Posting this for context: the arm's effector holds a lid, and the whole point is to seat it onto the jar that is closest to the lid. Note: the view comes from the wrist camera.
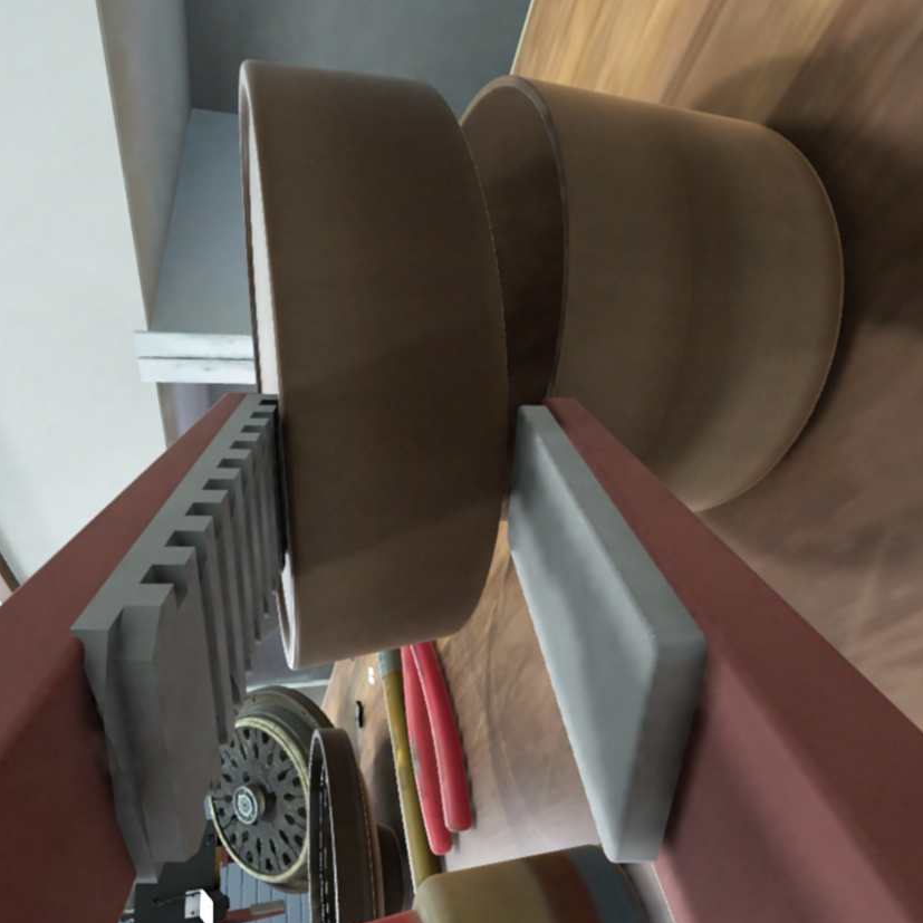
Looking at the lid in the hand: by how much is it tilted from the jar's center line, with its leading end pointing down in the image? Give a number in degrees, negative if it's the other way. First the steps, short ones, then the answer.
Leading end at [399, 372]
20 mm back along its center line: [293, 378]
If it were straight, that would be at [293, 368]
The difference has a component of 10.1 px down in the image
At about 5.48 px/mm, that's 10.1 / 5.48 = 1.8 mm
Its rear end leans asin(1.8 / 20) = 5° that way, so its leading end points up in the image
=> -5
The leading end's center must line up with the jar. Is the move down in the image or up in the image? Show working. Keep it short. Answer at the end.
Leading end at [399, 372], jar at [464, 312]
Gap along the axis ≈ 20.3 mm
Pushed straight on, it lands at [498, 376]
Its miss has a component of 61.4 px down in the image
Scale that way ≈ 4.68 px/mm
Offset = 61.4 / 4.68 = 13.1 mm
=> Up
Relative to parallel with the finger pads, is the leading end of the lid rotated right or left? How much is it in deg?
Right, 75 degrees
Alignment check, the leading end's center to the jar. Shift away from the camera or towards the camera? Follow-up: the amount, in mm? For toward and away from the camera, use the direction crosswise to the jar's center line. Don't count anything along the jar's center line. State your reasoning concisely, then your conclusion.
Leading end at [399, 372], jar at [464, 312]
Gap along the axis ≈ 20.3 mm
Pushed straight on, it lands at [498, 376]
Its miss has a component of 37.8 px towards the camera
Scale that way ≈ 1.64 px/mm
Offset = 37.8 / 1.64 = 23.0 mm
=> Away, 23.0 mm
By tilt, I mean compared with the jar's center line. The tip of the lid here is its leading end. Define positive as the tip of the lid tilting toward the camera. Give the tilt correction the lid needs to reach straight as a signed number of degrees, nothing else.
2
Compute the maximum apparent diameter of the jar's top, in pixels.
449 px
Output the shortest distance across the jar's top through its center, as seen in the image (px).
152 px
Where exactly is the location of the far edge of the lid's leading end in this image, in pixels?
[352, 360]
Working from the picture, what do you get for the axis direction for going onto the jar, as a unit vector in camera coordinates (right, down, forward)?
[0.97, 0.02, 0.25]
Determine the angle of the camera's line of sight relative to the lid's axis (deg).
75 degrees
